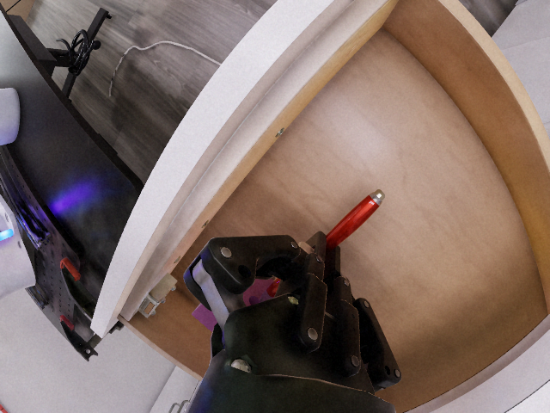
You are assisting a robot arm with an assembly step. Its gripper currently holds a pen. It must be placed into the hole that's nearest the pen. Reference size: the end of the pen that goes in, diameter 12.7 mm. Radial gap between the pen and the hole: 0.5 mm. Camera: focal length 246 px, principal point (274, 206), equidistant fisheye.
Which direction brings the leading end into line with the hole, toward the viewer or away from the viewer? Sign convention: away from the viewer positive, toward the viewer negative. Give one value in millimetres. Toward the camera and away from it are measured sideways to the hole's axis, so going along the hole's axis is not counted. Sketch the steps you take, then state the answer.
Leading end at (260, 301), hole at (255, 302)
Gap along the axis ≈ 2.6 mm
Pushed straight in, it lands at (258, 302)
Its miss has a component of 2.3 px away from the viewer
Scale that way ≈ 0.72 px/mm
Offset = 2.3 / 0.72 = 3.2 mm
So: -3.2

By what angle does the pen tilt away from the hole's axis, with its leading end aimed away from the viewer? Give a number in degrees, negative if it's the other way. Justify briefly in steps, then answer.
Leading end at (260, 301)
50 mm back along its center line: (299, 269)
If it were straight, that would be at (299, 269)
The difference has a component of 0.2 px away from the viewer
At about 0.59 px/mm, that's 0.2 / 0.59 = 0.3 mm
Its tail end leans asin(0.3 / 50) = 0° that way
So: 0
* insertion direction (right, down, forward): [-0.64, 0.68, 0.36]
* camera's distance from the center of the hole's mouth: 22.0 cm
